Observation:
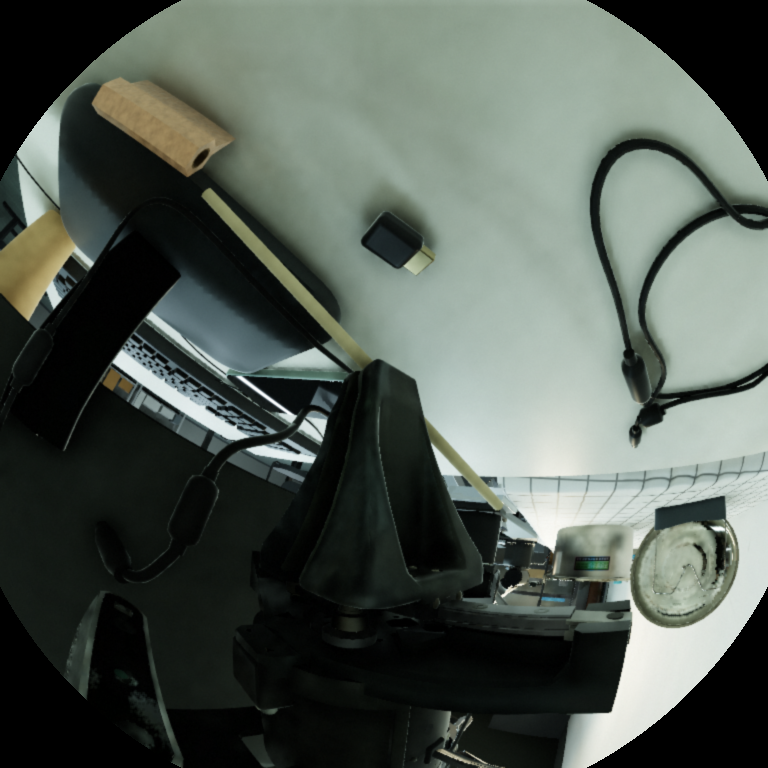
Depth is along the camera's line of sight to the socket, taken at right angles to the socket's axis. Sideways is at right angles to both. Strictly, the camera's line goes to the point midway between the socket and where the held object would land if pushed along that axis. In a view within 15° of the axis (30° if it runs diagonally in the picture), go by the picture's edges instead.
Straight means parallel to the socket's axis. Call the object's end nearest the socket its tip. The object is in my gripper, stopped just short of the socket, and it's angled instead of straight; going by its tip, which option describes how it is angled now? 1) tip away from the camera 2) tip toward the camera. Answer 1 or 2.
1
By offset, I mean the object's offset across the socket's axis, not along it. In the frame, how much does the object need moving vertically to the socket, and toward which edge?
8.4 mm, toward the top edge
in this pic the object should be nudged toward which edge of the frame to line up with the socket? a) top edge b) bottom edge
a
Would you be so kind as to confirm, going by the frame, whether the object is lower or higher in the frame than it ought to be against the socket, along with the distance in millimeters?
Lower, 8.4 mm
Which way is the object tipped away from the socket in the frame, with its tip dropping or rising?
rising
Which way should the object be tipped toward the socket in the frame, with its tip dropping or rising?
dropping
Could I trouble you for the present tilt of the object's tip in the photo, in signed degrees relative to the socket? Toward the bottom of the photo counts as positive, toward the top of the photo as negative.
-7°
